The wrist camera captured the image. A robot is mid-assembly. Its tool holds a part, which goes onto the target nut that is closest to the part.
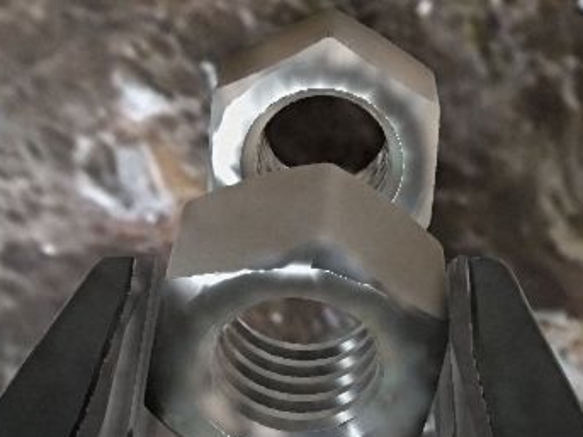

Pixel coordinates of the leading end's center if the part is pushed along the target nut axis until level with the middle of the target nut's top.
(309, 205)
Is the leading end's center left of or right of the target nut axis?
Left
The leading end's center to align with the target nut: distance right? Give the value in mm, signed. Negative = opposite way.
1
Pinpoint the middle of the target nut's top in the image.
(321, 164)
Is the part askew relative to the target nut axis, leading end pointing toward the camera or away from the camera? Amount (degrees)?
10° toward
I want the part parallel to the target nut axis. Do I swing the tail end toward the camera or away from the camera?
Toward
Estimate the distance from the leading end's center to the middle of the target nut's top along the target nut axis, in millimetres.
14
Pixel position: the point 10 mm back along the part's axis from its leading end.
(295, 356)
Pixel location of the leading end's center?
(302, 275)
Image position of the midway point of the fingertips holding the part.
(297, 321)
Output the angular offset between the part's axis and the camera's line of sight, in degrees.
40
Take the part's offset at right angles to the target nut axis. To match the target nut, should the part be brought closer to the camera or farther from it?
Closer
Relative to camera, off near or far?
Far
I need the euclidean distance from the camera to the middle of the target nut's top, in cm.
11.8 cm
